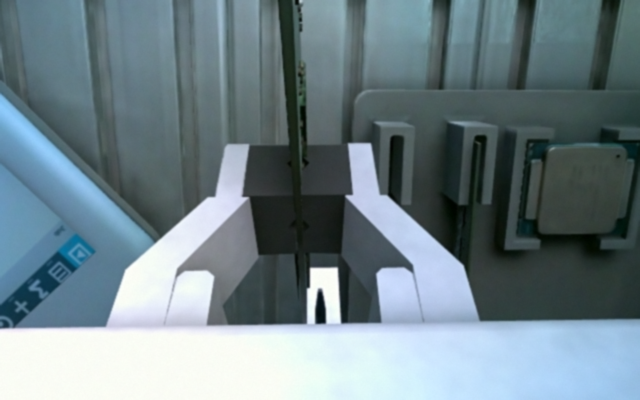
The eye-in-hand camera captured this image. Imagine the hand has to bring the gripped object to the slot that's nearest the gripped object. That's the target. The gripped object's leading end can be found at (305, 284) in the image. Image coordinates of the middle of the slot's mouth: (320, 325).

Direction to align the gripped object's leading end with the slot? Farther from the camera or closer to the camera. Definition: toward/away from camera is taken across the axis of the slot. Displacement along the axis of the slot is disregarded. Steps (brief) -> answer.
Leading end at (305, 284), slot at (320, 325)
Gap along the axis ≈ 33.1 mm
Pushed straight in, it lands at (306, 330)
Its miss has a component of 4.8 px closer to the camera
Scale that way ≈ 2.29 px/mm
Offset = 4.8 / 2.29 = 2.1 mm
Final answer: farther

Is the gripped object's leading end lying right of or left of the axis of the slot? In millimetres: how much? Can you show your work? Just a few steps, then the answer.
Leading end at (305, 284), slot at (320, 325)
Gap along the axis ≈ 33.1 mm
Pushed straight in, it lands at (306, 330)
Its miss has a component of 14.6 px left
Scale that way ≈ 2.49 px/mm
Offset = 14.6 / 2.49 = 5.9 mm
Final answer: 5.9 mm left

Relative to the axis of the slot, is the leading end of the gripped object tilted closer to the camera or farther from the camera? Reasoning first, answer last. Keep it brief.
If it were straight, the gripped object would be seen about 33° from end-on
It's seen about 22° from end-on
Its tail end leans 33 - 22 = 11° closer to the camera, so its leading end points farther from the camera
Final answer: farther

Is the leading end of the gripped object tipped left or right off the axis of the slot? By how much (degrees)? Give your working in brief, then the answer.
Leading end at (305, 284)
50 mm back along its center line: (301, 208)
If it were straight, that would be at (303, 180)
The difference has a component of 0.9 px left
At about 3.86 px/mm, that's 0.9 / 3.86 = 0.2 mm
Its tail end leans asin(0.2 / 50) = 0° that way
Final answer: 0°

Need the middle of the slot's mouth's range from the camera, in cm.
18.8 cm

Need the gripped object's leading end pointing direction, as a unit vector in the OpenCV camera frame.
[-0.01, 0.54, 0.84]

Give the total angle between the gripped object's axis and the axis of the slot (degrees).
11
